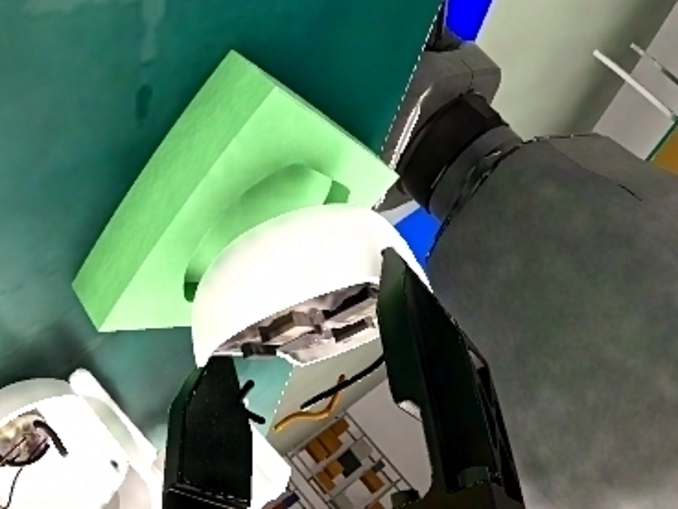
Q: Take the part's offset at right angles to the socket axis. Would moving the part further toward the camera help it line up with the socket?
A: No
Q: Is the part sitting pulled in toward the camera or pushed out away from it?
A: Pulled in toward the camera, 24.8 mm.
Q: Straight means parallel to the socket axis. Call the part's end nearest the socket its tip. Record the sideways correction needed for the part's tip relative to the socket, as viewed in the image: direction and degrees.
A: Left, 20°
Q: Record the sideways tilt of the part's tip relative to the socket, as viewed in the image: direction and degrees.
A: Right, 20°
